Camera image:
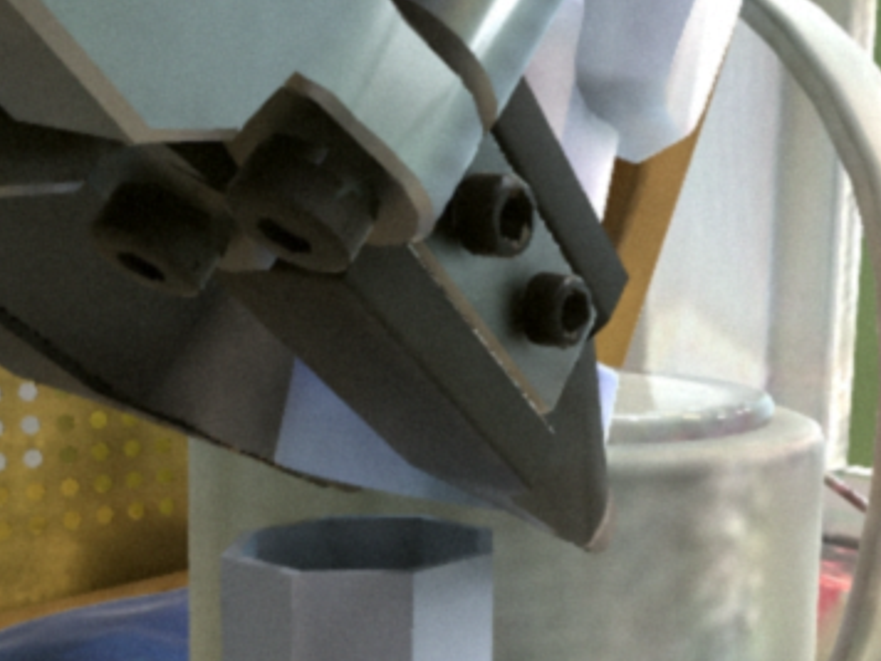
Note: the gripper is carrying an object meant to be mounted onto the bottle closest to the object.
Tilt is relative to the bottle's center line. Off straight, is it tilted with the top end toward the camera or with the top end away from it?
Top away

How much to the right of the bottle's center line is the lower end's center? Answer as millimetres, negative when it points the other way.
7.1

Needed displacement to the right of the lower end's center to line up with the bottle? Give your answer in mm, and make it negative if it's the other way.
-7.1
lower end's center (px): (439, 487)
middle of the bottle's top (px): (366, 541)
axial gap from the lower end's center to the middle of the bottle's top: 5.3 mm
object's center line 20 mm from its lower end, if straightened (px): (441, 296)
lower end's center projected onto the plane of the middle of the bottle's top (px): (438, 536)
